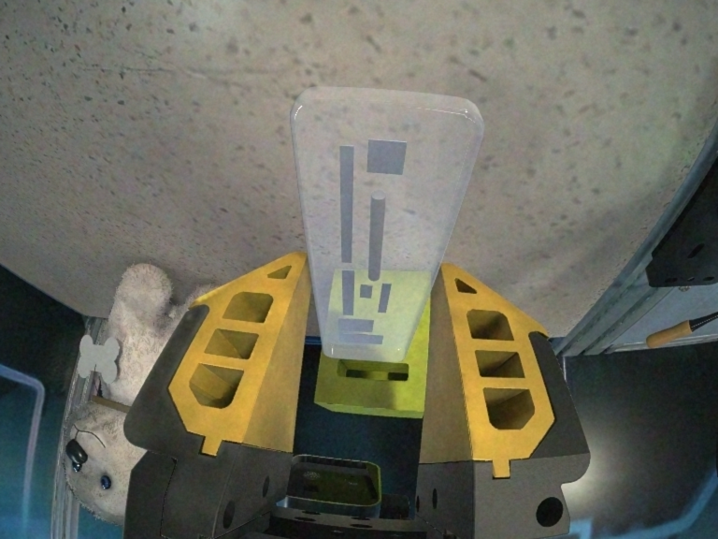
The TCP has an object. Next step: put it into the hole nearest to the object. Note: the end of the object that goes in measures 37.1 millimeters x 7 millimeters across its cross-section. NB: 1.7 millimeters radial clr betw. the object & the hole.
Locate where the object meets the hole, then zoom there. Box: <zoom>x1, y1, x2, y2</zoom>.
<zoom>160, 120, 470, 430</zoom>
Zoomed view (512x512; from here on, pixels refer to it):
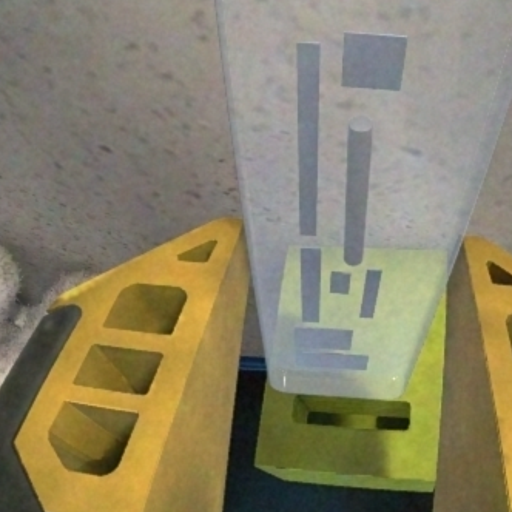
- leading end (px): [337, 386]
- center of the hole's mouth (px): [350, 412]
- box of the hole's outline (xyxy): [290, 393, 411, 431]
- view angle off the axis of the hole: 13°
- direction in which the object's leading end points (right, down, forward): [-0.02, 0.57, 0.82]

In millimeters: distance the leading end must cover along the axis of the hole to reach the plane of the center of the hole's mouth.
Can't tell exactly when looking along the axis: roughly 31 to 52 mm. A look from the side would settle it.
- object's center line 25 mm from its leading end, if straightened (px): [324, 360]

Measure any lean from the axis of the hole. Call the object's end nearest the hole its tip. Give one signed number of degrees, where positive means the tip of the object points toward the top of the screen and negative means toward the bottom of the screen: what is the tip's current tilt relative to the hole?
-6

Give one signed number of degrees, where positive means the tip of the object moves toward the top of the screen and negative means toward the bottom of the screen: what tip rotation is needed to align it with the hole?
6

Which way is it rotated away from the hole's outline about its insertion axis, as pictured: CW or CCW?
CCW

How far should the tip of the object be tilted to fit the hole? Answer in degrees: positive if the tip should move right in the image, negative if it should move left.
+9°
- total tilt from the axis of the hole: 11°
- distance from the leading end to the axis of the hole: 0.4 mm
